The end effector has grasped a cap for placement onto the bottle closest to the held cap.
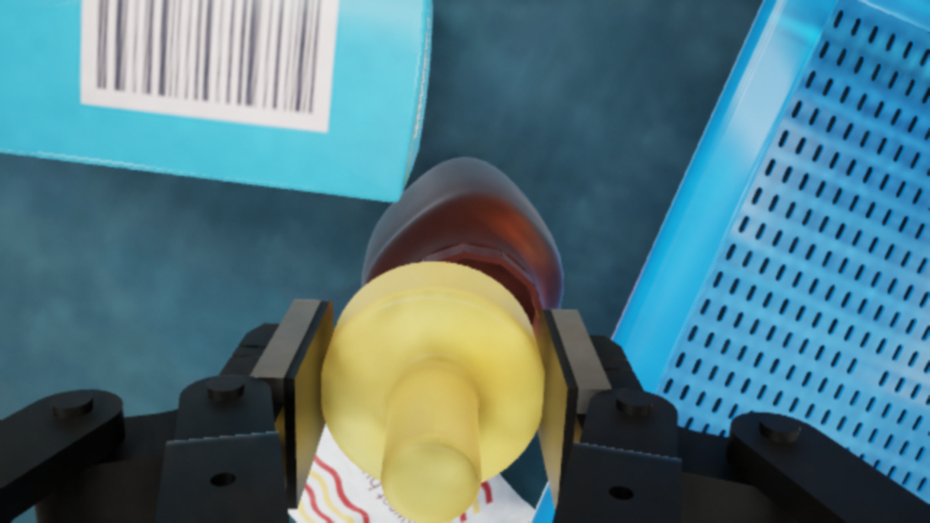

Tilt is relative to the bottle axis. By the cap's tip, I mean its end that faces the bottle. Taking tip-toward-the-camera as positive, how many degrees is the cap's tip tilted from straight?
6 degrees
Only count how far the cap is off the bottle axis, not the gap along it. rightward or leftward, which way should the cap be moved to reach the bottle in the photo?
rightward
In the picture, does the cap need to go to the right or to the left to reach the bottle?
It needs to go to the right.
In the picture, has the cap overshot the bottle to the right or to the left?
It has overshot to the left.
